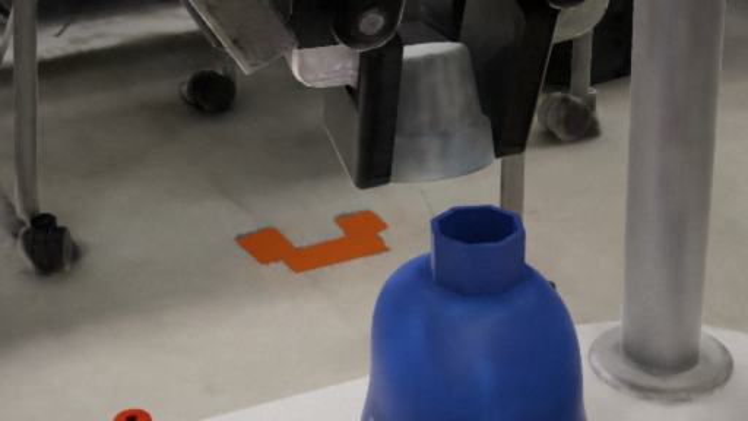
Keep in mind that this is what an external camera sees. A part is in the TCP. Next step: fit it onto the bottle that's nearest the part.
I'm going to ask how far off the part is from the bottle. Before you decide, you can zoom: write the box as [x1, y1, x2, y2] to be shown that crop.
[290, 0, 580, 290]
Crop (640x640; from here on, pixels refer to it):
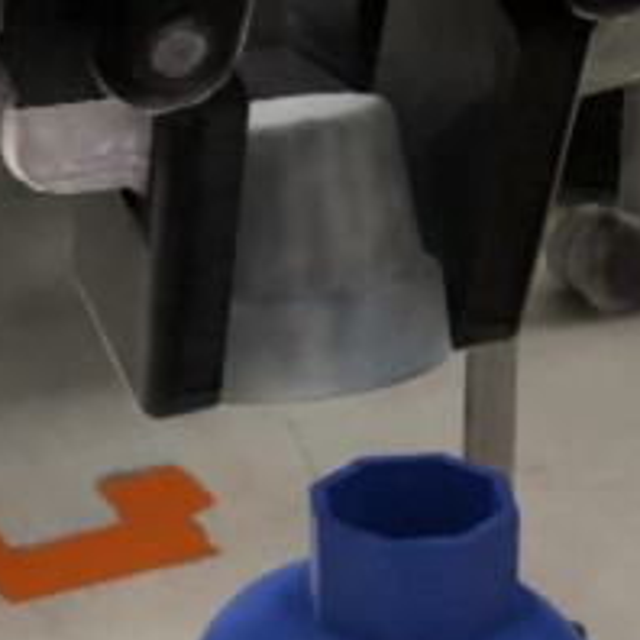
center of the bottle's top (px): (414, 498)
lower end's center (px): (314, 373)
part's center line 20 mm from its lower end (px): (284, 150)

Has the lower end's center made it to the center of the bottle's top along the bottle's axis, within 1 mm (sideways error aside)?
no
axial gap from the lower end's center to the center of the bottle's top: 14 mm
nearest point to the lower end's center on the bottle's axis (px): (415, 359)

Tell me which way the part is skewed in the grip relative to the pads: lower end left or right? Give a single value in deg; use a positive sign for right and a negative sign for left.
-0.6

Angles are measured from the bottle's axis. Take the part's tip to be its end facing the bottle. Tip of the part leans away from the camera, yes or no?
No

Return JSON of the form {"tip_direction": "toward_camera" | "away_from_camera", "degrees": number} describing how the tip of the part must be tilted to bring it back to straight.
{"tip_direction": "away_from_camera", "degrees": 12.6}

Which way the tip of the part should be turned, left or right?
It should be turned to the left.

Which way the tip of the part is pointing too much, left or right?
It points too much to the right.

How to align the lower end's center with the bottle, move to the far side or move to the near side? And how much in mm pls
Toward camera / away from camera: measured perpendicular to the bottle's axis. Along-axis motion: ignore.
far side, 3 mm

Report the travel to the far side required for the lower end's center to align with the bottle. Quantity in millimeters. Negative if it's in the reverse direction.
3
